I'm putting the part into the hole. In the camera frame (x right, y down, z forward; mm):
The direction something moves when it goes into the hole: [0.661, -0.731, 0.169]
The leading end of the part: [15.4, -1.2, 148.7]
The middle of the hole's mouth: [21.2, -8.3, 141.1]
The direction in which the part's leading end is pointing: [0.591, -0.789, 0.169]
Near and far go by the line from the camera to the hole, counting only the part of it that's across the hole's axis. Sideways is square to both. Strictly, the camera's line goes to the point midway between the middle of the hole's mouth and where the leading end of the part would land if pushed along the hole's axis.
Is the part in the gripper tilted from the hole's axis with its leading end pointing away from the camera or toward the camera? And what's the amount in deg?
Toward, 0.4°
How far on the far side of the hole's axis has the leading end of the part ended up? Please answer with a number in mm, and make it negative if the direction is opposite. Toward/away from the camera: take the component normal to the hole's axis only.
9
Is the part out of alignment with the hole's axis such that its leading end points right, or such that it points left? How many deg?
Left, 5.2°
